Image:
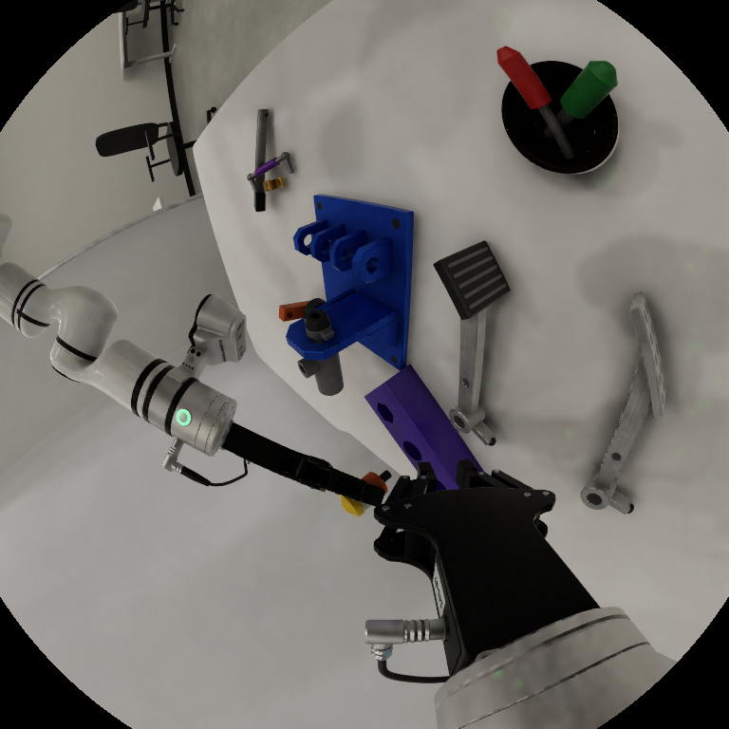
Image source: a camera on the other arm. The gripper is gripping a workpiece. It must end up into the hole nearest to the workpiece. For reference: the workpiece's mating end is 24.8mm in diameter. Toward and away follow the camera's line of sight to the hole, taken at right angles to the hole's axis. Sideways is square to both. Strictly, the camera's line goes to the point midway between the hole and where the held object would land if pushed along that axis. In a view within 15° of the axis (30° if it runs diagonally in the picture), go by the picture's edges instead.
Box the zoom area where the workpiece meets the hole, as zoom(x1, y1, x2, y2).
zoom(320, 410, 450, 540)
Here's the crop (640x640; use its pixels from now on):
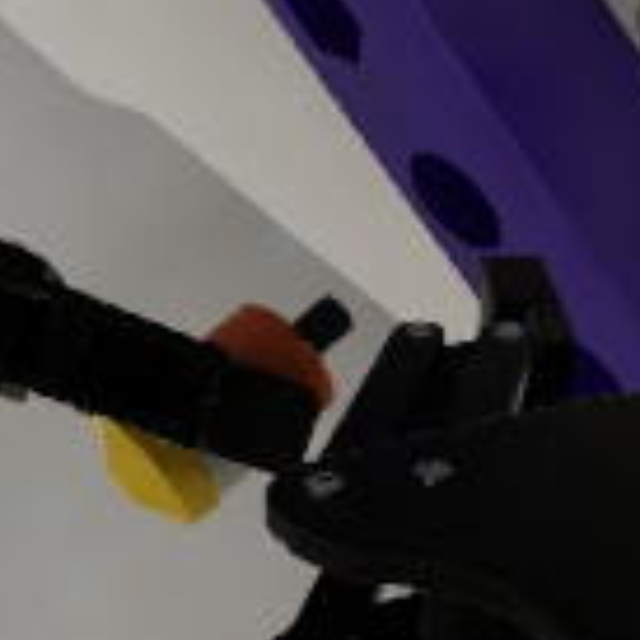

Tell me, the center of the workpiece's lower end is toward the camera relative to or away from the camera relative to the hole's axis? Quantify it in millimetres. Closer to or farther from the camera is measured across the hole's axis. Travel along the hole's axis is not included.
Hard to tell from this view: somewhere between 0.0 mm and 10.0 mm away. I'd look again from closer, or from another side.

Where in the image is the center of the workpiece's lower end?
[339, 311]

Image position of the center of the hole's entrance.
[454, 202]

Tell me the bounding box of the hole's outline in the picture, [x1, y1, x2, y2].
[409, 152, 501, 250]

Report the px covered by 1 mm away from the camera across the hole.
2.0

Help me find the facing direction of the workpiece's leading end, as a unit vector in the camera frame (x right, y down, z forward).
[0.75, -0.47, 0.46]

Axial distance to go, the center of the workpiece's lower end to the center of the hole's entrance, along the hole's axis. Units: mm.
31.8 mm

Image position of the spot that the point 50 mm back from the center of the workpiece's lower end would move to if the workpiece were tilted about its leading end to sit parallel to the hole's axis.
[149, 467]

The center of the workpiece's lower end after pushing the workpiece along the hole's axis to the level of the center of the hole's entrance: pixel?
[448, 216]

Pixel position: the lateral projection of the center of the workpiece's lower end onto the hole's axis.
[344, 298]
